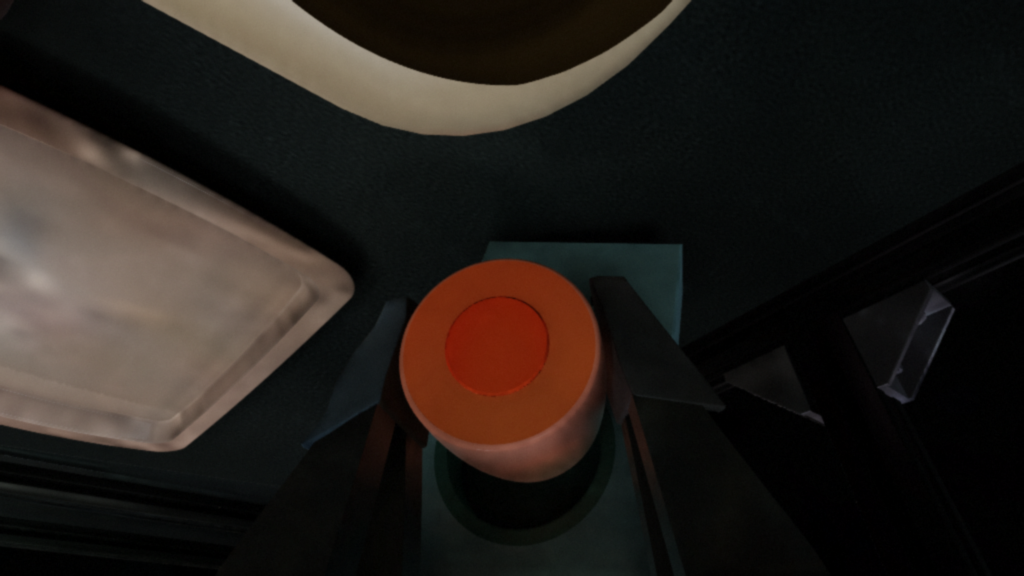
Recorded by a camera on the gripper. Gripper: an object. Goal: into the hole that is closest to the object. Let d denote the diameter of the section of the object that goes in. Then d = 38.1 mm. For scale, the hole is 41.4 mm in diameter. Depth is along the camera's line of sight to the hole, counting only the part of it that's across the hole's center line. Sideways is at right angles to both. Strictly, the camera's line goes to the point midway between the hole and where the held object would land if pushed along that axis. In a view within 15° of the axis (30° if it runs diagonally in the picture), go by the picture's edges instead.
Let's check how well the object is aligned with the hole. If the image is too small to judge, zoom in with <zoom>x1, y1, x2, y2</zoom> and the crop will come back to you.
<zoom>290, 146, 720, 576</zoom>
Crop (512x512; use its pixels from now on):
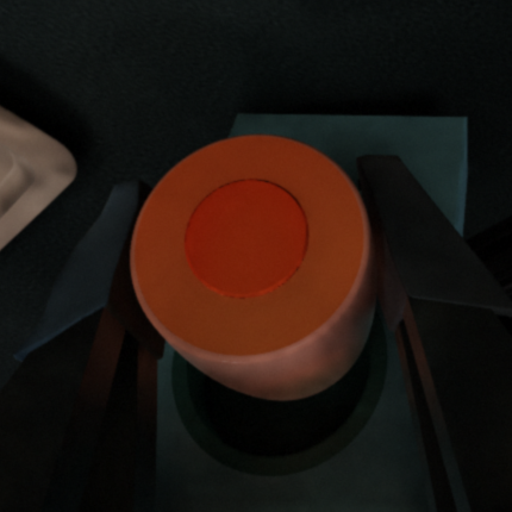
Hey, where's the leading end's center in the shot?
(283, 308)
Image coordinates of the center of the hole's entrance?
(275, 354)
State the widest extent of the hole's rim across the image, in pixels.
193
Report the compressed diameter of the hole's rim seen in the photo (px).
176
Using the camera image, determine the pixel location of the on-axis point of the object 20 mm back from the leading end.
(267, 277)
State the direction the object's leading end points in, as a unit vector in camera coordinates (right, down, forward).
[0.17, 0.47, 0.87]
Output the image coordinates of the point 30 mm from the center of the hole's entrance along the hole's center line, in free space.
(236, 292)
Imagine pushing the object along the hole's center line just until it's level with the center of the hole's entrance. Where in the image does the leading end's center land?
(296, 332)
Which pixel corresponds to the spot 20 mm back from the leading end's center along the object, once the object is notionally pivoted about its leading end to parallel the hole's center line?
(257, 260)
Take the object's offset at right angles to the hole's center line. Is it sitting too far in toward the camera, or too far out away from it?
Too far out away from it
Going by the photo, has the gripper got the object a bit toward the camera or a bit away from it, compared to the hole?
A bit away from the camera, 1.8 mm.
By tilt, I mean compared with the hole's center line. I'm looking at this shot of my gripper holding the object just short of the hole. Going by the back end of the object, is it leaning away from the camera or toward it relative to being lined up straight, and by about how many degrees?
Toward the camera, 12°
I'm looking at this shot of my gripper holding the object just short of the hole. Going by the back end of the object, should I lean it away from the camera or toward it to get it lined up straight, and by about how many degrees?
Away from the camera, 12°
